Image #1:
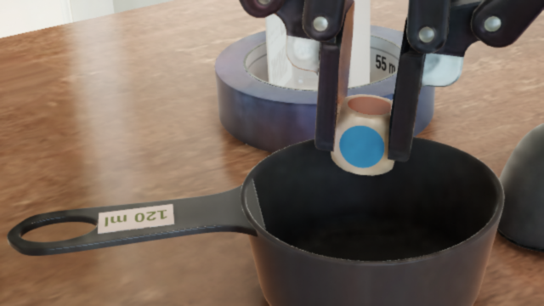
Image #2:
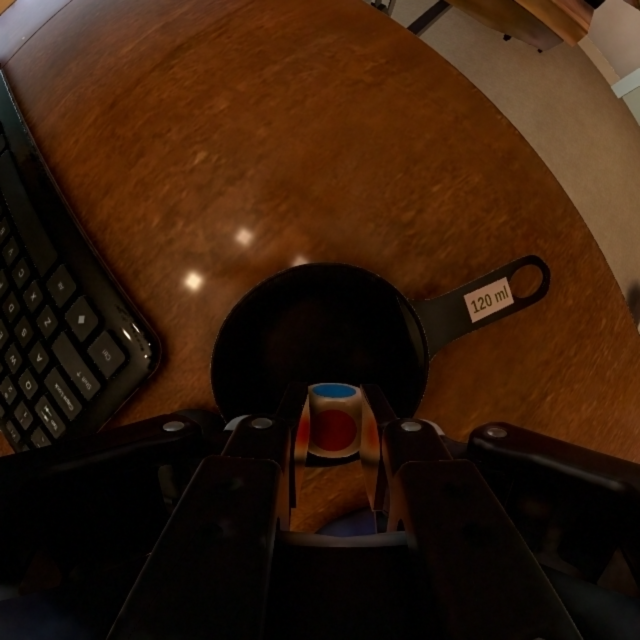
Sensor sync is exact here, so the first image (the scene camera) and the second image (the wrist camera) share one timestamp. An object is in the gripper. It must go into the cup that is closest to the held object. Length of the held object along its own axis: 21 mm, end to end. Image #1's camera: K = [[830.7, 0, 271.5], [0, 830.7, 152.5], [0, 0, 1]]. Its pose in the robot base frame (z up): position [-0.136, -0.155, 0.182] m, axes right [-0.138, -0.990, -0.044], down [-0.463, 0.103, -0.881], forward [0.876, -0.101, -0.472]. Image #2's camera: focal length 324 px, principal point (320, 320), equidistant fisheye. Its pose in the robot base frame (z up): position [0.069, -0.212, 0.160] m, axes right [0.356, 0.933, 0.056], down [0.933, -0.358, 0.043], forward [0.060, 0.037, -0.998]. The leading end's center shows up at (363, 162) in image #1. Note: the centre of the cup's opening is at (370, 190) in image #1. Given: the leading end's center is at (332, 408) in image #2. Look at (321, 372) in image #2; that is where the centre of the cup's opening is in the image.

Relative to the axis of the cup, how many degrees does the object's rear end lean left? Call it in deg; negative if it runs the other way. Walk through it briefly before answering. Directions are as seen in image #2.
Leading end at (332, 408)
20 mm back along its center line: (332, 429)
If it were straight, that would be at (338, 427)
The difference has a component of 6.5 px left
At about 3.14 px/mm, that's 6.5 / 3.14 = 2.1 mm
Its rear end leans asin(2.1 / 20) = 6° that way, so its leading end points right
Final answer: 6
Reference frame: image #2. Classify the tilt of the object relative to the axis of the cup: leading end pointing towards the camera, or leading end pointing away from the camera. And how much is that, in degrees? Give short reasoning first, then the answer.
If it were straight, the object would be seen about 19° from end-on
It's seen about 21° from end-on
Its rear end leans 21 - 19 = 2° away from the camera, so its leading end points towards the camera
Final answer: Towards, 2°
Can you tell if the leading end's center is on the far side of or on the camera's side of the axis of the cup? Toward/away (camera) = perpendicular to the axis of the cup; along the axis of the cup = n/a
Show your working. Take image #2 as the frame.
Image #2: leading end at (332, 408), cup at (321, 372)
Image #1: leading end at (363, 162), cup at (370, 190)
Let g be the gap along the axis, d the offset away from image #2's camera, and s the offset to the right in image #2
s ≈ 0.3 mm
In image #2 it looks 14.4 mm out along the axis: 0.21 g + 0.98 d - 0.01 s = 14.4
In image #1 it looks 9.6 mm out along the axis: 0.86 g + 0.51 d - 0.09 s = 9.6
Solving: g = 2.8 mm, d = 14.1 mm
Final answer: Far side
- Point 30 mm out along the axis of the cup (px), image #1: (372, 108)
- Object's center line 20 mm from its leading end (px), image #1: (369, 109)
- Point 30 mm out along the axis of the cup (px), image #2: (327, 393)
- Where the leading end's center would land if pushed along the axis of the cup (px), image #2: (332, 405)
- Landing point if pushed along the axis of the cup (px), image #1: (363, 169)
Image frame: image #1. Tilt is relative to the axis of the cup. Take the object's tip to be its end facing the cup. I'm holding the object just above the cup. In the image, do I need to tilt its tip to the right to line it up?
Yes
